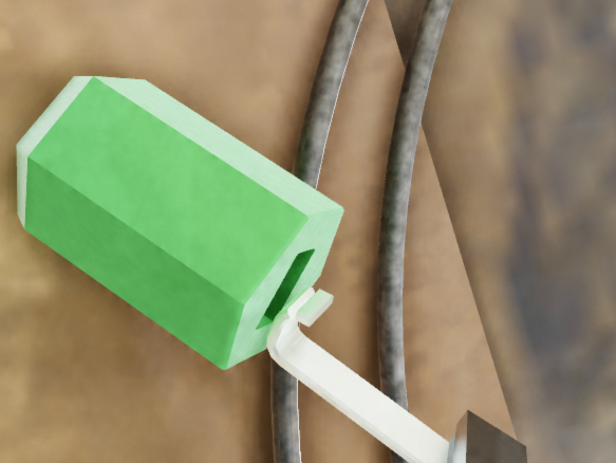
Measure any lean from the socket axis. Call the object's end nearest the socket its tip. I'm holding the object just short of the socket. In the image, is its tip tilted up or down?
Up
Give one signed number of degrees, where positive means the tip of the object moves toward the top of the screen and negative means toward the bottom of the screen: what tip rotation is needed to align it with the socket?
-2
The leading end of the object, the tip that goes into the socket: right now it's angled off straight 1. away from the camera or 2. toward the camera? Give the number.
2
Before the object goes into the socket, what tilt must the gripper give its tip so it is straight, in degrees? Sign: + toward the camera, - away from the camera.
-3°
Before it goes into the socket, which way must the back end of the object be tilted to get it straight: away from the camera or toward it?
The back end must be tilted 3° toward the camera.
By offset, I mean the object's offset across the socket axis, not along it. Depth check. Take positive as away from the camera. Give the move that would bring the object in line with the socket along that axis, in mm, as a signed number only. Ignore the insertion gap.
-4.8
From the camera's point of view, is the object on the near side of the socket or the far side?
The far side.
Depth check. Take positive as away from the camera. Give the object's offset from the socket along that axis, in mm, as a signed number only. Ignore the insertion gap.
+4.8
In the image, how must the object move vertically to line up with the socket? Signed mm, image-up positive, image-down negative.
+4.1 mm
